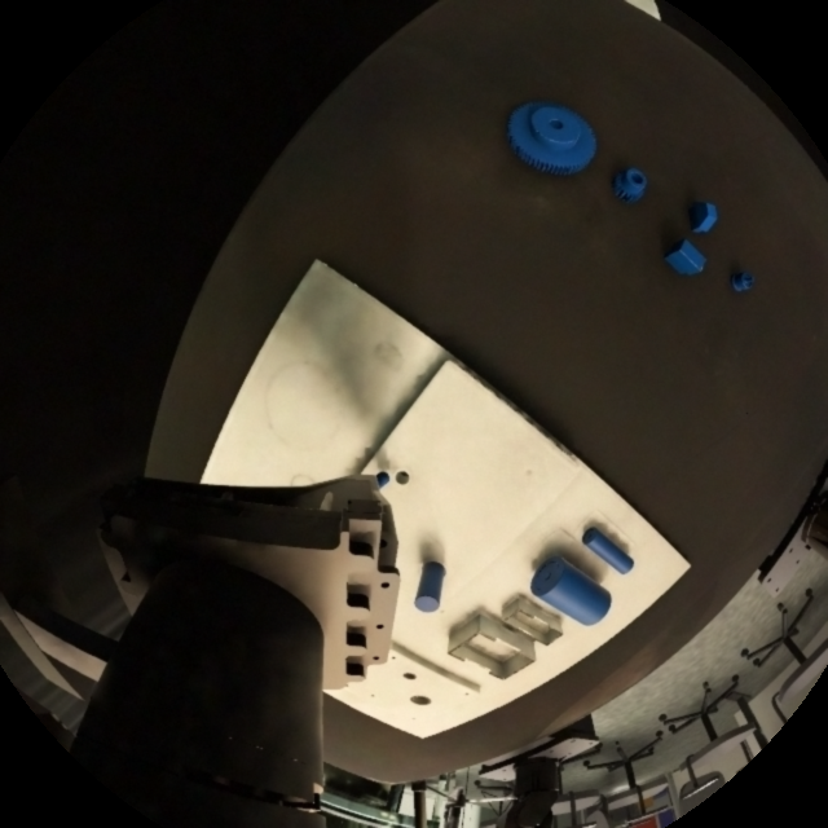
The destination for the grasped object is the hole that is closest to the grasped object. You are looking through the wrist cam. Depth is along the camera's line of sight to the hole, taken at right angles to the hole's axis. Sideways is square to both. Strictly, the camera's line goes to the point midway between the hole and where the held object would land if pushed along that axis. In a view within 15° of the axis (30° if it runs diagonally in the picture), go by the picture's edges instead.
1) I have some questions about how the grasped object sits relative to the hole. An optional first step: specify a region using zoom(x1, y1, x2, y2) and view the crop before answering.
zoom(340, 410, 470, 540)
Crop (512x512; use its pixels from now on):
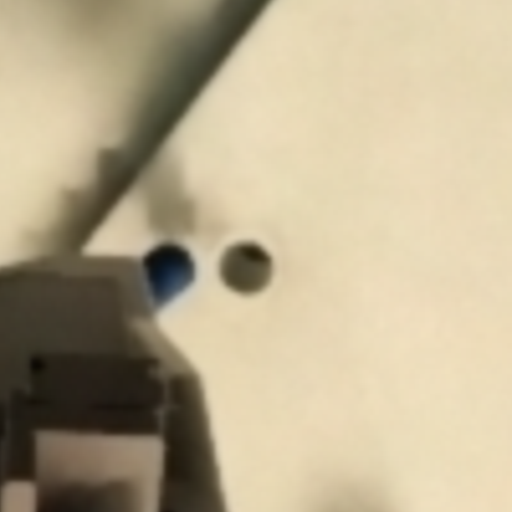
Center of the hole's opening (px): [245, 268]
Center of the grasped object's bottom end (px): [172, 265]
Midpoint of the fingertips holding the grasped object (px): [91, 309]
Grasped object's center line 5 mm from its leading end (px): [159, 276]
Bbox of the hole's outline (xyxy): [218, 242, 273, 294]
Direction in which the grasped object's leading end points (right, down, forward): [0.32, -0.17, 0.93]
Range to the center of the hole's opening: 20.9 cm
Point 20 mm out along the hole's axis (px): [218, 319]
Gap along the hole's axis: 7 mm
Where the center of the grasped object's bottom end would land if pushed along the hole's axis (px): [182, 250]
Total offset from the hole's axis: 10 mm
